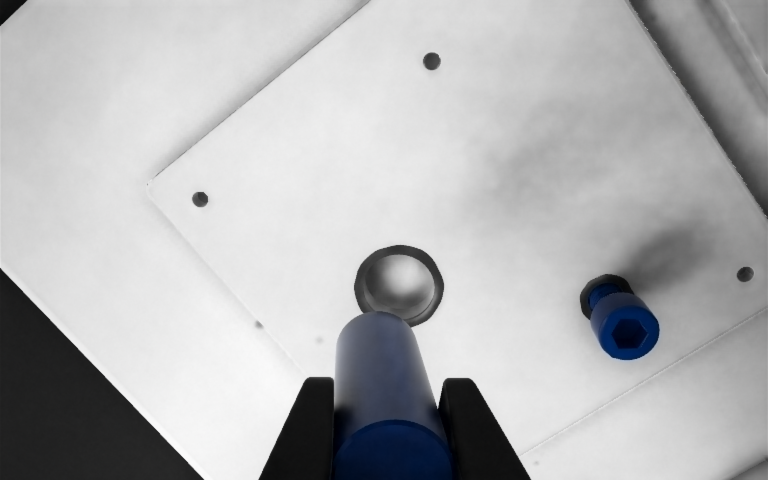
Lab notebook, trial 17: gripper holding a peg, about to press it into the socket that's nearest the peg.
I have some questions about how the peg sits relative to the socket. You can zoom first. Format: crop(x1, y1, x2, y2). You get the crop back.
crop(280, 170, 590, 480)
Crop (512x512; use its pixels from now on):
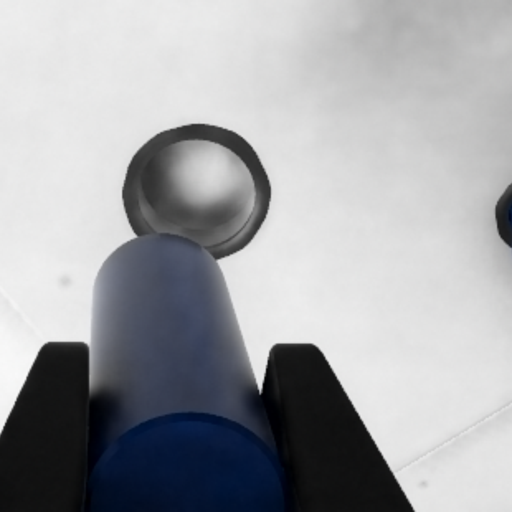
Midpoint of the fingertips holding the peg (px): x=160, y=371
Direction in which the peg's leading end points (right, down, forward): [-0.05, -0.18, 0.98]
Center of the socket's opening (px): x=196, y=195
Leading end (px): x=159, y=297
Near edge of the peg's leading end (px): x=164, y=231
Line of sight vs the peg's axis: 19.6°
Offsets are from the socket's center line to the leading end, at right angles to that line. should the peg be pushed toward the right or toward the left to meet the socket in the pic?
toward the right
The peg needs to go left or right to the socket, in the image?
Right
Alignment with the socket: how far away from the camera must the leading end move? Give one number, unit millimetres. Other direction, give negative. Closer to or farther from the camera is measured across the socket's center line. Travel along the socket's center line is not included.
-0.8
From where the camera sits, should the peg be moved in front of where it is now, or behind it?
in front
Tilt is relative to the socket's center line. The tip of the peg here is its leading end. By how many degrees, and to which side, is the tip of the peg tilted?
5.0° to the left
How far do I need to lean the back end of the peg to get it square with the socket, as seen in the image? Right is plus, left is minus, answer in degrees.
-5.0°
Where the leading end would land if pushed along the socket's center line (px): x=171, y=198
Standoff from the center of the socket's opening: 31.4 mm
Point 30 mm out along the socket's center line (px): x=189, y=288
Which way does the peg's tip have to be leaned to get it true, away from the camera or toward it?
Toward
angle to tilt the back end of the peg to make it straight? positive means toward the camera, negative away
-7.7°
